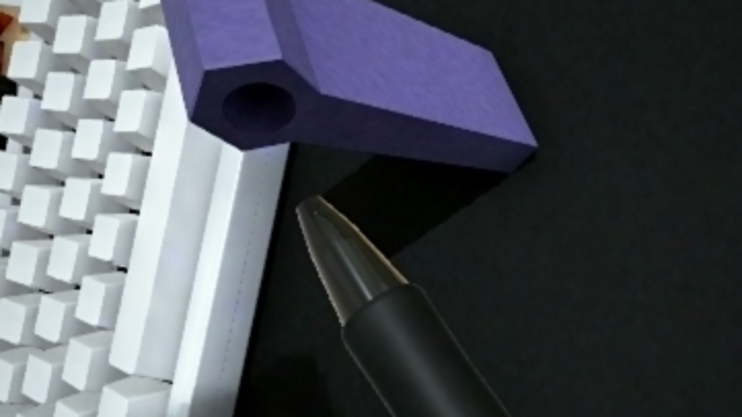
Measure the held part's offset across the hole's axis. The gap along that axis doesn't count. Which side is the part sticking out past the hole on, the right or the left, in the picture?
right

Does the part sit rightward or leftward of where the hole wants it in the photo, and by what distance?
Rightward, 2.6 mm

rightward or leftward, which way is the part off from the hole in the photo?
rightward

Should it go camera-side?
No.

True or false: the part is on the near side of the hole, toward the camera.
True

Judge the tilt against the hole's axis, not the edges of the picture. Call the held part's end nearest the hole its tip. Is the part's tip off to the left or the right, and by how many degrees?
The left, 15°

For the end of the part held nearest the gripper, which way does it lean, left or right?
right

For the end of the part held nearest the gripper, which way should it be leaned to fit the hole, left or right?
left
